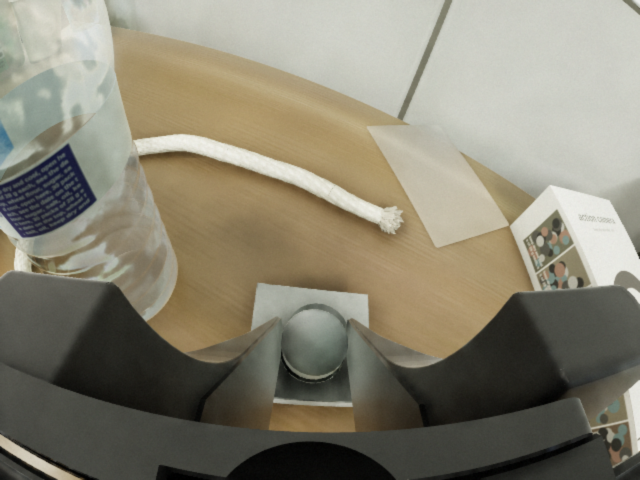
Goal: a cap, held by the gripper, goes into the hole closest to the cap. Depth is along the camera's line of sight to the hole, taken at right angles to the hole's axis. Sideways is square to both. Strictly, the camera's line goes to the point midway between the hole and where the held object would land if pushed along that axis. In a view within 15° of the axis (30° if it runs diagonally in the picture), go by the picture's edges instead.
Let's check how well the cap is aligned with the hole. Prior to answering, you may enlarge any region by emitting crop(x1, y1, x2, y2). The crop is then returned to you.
crop(270, 280, 420, 430)
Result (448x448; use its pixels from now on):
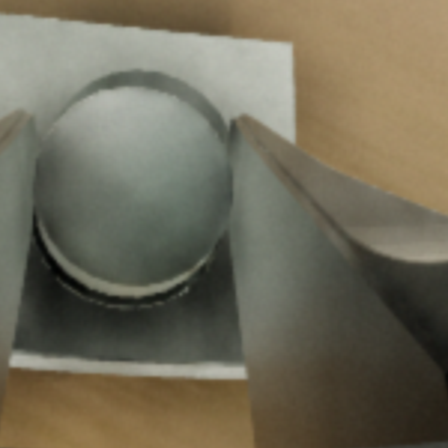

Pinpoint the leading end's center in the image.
(127, 208)

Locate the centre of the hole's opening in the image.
(143, 163)

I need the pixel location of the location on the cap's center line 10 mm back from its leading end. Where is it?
(133, 190)

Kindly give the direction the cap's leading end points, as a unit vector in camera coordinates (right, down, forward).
[-0.12, 0.57, 0.82]

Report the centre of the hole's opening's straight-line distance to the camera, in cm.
15.0 cm

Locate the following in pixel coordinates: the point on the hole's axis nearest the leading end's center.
(146, 159)

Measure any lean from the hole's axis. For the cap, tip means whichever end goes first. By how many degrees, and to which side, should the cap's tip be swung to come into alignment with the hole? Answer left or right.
4 degrees, left

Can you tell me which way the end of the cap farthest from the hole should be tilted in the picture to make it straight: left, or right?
Right

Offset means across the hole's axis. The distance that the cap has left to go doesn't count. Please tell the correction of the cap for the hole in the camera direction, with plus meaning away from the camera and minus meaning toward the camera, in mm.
+8.3 mm

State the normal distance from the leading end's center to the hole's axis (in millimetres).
8.4
